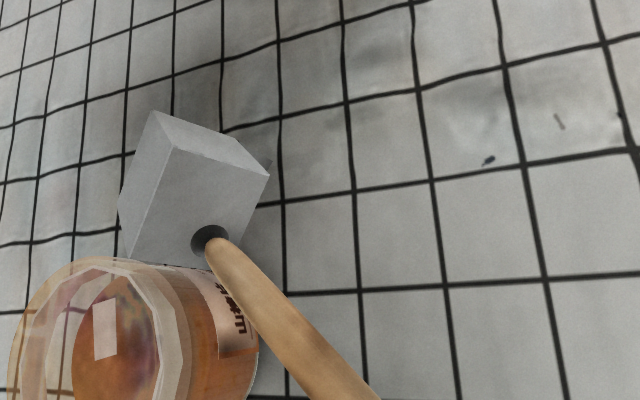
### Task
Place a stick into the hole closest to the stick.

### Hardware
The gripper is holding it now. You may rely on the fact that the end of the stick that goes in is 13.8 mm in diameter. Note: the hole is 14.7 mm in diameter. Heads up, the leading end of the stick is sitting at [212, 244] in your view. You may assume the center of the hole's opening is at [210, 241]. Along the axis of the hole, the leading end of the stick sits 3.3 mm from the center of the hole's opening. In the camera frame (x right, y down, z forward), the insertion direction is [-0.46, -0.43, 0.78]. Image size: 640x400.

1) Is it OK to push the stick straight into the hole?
Not yet. Tilt the stick's tail end 10° left and 18° closer to the camera, pivoting on its leading end. Shift the stick 0.8 mm farther from the camera. Then push it straight in.
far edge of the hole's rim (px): [217, 255]
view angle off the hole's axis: 34°
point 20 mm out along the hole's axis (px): [225, 270]
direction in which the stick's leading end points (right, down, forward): [-0.65, -0.56, 0.51]
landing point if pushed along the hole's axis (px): [210, 239]
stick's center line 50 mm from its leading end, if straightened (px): [258, 333]
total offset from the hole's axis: 0.9 mm
